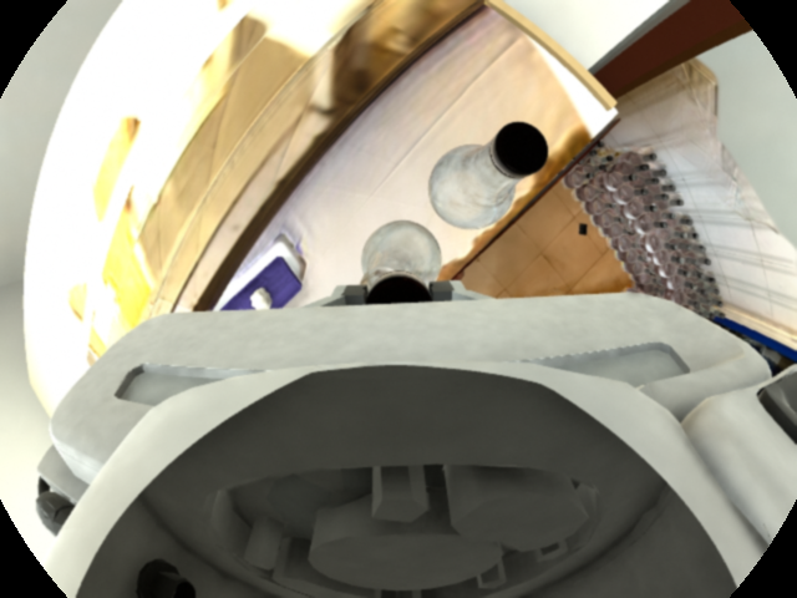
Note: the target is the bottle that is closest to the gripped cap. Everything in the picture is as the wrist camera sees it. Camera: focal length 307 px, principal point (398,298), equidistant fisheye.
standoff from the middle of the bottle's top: 21.0 mm
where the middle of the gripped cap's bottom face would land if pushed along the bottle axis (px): (402,291)
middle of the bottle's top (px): (379,294)
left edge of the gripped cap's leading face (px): (367,301)
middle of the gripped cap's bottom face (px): (399,301)
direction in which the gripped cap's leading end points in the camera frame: [-0.01, -0.24, 0.97]
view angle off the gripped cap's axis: 14°

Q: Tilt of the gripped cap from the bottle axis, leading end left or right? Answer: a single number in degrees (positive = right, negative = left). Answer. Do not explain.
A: -5
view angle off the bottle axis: 16°
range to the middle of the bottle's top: 16.8 cm
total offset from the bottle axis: 12.9 mm
